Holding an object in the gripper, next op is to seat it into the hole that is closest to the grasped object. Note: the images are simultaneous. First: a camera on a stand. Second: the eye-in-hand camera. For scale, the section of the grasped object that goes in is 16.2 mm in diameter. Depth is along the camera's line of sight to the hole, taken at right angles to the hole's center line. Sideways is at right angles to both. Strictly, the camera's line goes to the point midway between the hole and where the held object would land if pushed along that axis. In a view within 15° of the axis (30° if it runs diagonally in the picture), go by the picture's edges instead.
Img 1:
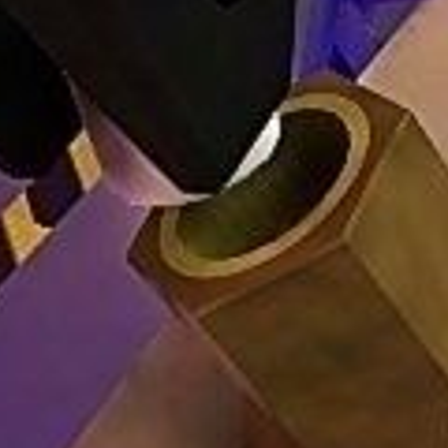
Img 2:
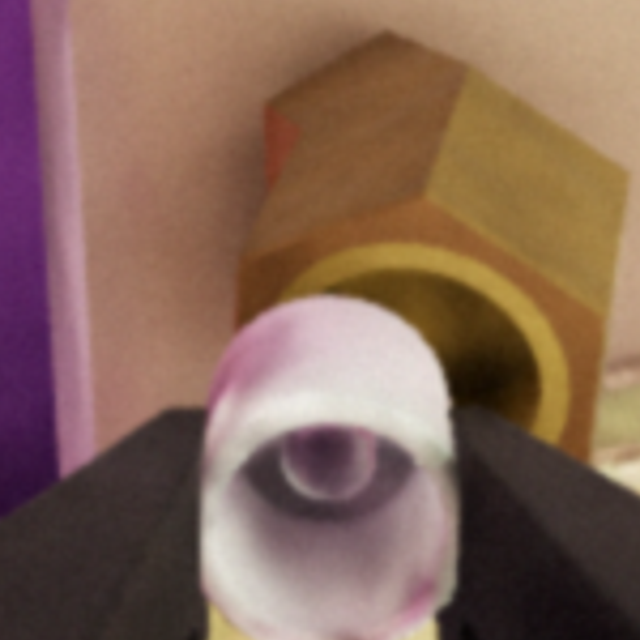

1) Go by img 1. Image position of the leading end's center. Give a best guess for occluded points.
[192, 153]
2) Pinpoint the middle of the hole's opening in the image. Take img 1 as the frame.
[261, 182]
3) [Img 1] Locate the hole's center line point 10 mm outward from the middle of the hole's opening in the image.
[199, 101]
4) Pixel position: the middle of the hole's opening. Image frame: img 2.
[412, 379]
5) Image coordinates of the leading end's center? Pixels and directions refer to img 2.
[327, 406]
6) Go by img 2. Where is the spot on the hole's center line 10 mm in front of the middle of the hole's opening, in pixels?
[384, 469]
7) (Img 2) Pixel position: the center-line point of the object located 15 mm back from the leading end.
[329, 512]
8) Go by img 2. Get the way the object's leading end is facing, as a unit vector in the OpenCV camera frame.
[-0.02, -0.21, 0.98]
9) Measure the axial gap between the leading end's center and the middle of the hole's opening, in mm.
4.4 mm
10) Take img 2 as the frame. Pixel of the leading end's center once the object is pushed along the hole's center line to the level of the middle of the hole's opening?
[341, 369]
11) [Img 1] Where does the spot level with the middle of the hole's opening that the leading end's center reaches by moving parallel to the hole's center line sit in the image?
[219, 187]
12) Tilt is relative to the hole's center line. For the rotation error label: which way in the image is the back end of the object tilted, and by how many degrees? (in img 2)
Right, 9°
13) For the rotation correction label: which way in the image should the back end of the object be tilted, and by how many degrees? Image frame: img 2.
Left, 9°
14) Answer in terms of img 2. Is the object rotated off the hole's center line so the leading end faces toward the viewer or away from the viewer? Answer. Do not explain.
away
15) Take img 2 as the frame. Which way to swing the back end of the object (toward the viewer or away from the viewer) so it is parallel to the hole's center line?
away
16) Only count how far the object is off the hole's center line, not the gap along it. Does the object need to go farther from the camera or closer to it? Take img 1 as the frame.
Closer to the camera, by 3.8 mm.
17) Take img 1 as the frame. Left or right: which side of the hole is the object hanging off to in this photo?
left
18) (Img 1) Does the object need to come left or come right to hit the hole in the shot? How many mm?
Right, 3.2 mm
